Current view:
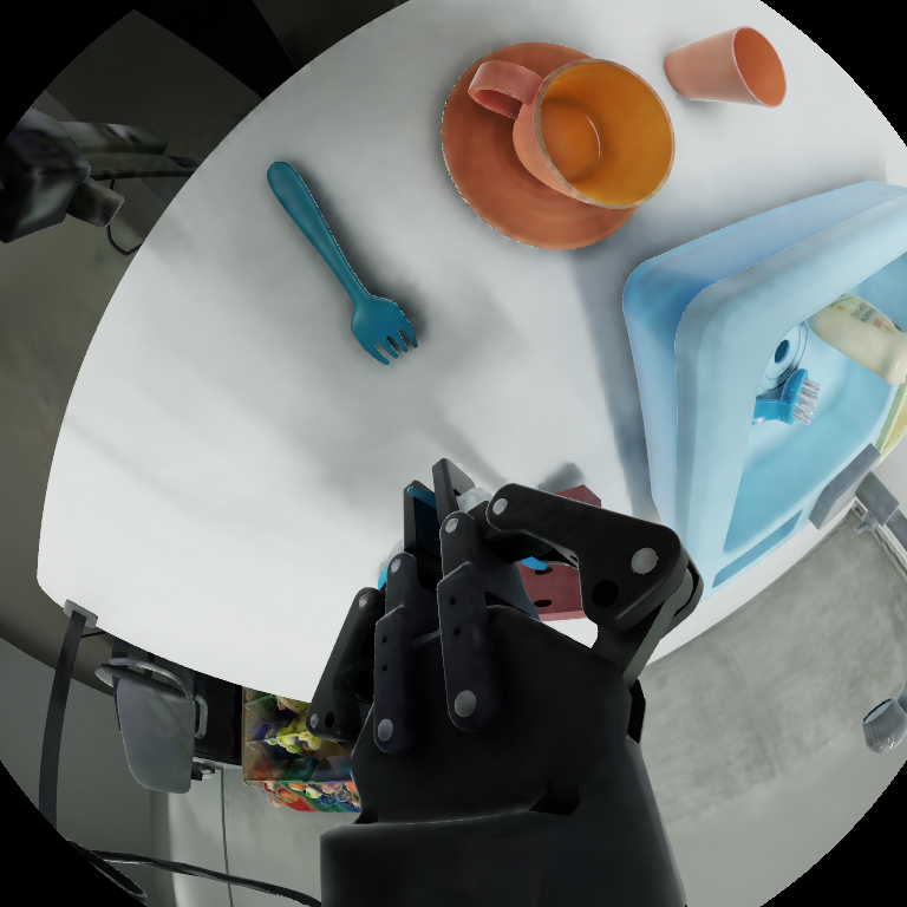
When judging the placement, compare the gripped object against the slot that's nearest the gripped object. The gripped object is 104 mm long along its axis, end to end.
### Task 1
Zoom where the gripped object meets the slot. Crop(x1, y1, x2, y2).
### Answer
crop(500, 510, 620, 630)
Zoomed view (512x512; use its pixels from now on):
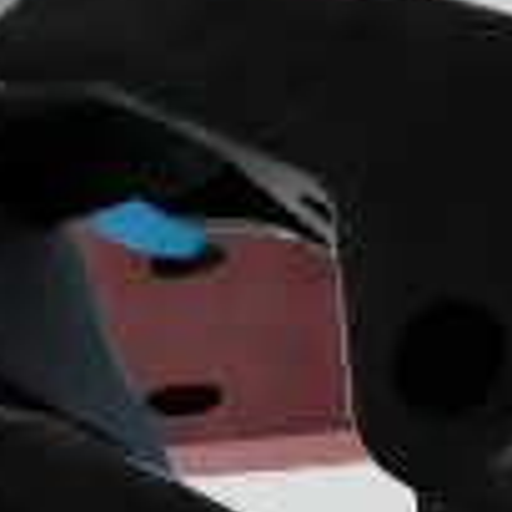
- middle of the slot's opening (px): [187, 260]
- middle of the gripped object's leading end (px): [184, 249]
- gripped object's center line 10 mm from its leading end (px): [149, 227]
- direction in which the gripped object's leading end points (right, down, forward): [0.63, 0.51, 0.59]
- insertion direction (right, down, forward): [0.70, 0.46, 0.55]
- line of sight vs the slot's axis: 36 degrees
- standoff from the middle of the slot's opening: 9.8 mm
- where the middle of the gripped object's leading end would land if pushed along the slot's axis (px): [221, 266]
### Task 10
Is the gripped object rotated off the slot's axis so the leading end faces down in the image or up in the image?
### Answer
down
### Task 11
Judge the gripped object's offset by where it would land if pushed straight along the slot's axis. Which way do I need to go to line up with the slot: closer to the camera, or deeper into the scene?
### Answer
Deeper into the scene.
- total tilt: 5 degrees
